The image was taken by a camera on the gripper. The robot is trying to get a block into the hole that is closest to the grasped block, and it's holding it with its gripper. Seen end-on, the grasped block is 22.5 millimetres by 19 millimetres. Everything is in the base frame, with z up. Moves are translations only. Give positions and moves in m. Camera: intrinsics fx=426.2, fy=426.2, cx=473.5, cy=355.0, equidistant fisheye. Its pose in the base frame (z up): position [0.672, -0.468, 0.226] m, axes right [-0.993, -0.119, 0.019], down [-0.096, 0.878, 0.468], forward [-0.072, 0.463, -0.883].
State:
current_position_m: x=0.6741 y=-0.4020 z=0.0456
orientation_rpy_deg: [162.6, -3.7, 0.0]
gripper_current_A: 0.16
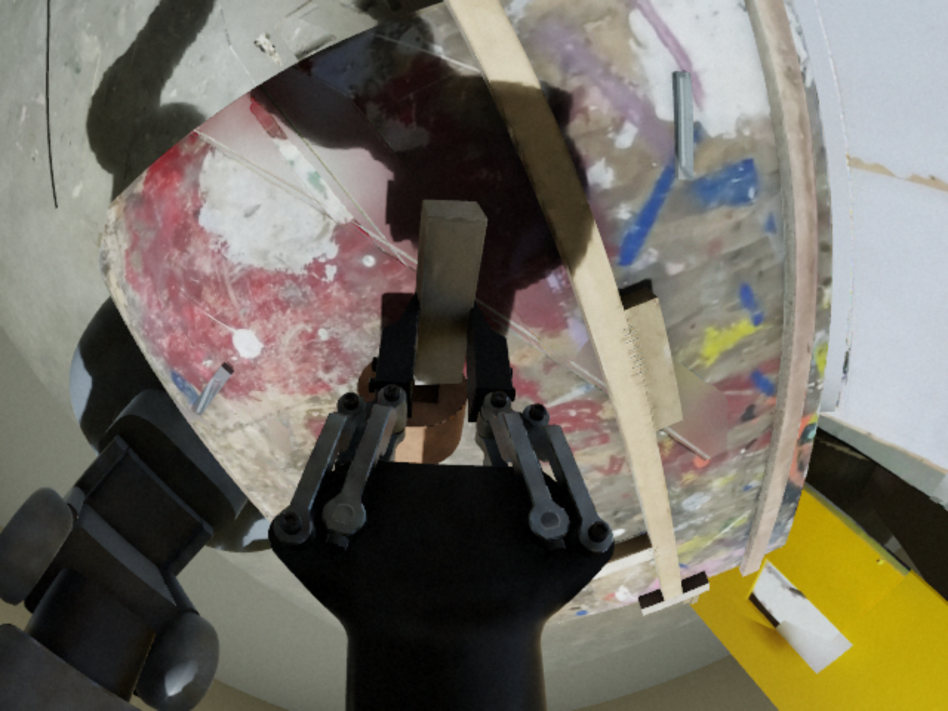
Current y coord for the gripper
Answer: -0.4020 m
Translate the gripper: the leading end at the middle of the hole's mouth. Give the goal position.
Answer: x=0.6852 y=-0.3908 z=0.0423
